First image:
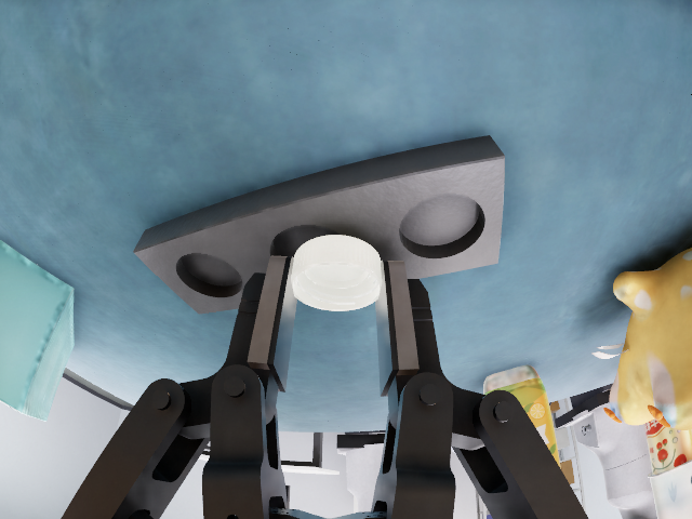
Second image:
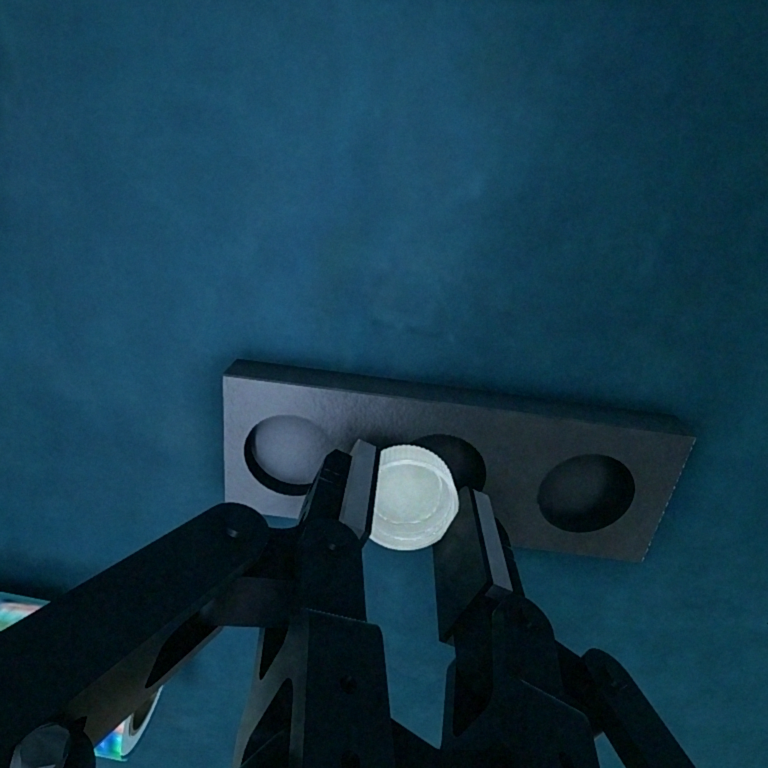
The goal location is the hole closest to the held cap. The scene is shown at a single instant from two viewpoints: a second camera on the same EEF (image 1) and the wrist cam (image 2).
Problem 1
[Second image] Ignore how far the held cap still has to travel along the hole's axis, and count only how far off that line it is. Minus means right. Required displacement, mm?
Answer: -10.5 mm
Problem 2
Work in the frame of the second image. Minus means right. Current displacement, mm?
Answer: 10.5 mm
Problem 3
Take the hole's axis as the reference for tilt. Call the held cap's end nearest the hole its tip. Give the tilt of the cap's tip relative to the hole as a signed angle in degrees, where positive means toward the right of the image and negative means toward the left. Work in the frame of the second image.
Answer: -2.6°
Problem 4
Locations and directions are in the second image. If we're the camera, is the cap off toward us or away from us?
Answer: toward us
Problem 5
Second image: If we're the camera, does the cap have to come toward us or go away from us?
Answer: away from us
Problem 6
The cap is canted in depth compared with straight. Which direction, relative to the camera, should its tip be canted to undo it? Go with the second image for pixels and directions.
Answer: Toward the camera
